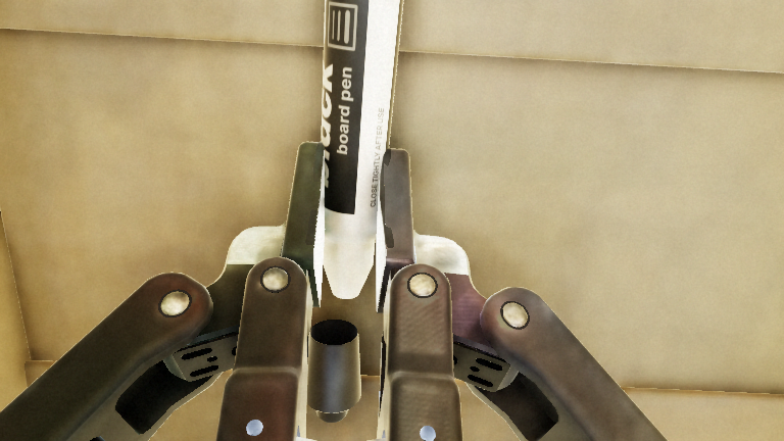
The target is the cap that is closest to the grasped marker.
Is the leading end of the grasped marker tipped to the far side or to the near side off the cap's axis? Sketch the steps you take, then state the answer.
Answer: If it were straight, the grasped marker would be seen about 62° from end-on
It's seen about 58° from end-on
Its rear end leans 62 - 58 = 4° to the near side, so its leading end points to the far side
So: Far side
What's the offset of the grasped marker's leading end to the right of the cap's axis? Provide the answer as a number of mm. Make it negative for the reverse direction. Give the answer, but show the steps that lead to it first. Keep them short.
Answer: Leading end at [345, 291], cap at [334, 332]
Gap along the axis ≈ 15.3 mm
Pushed straight in, it lands at [344, 336]
Its miss has a component of 10.4 px right
Scale that way ≈ 3.3 px/mm
Offset = 10.4 / 3.3 = 3.2 mm
So: 3.2
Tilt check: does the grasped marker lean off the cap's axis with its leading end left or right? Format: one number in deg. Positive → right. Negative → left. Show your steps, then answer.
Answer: Leading end at [345, 291]
50 mm back along its center line: [356, 123]
If it were straight, that would be at [351, 120]
The difference has a component of 4.5 px right
At about 3.91 px/mm, that's 4.5 / 3.91 = 1.2 mm
Its rear end leans asin(1.2 / 50) = 1° that way, so its leading end points left
So: -1
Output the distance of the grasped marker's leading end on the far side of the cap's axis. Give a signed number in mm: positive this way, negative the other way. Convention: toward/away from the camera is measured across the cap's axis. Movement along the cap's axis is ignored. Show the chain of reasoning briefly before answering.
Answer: Leading end at [345, 291], cap at [334, 332]
Gap along the axis ≈ 15.3 mm
Pushed straight in, it lands at [344, 336]
Its miss has a component of 3.7 px to the near side
Scale that way ≈ 1.82 px/mm
Offset = 3.7 / 1.82 = 2.0 mm
So: -2.0
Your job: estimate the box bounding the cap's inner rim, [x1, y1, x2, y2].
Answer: [310, 320, 357, 346]
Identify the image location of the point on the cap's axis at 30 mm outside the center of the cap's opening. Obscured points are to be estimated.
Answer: [336, 242]
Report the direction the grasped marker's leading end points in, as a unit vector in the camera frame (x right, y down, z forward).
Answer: [-0.09, 0.91, 0.41]
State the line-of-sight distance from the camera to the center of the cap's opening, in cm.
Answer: 16.4 cm
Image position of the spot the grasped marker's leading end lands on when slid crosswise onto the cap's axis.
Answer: [335, 287]
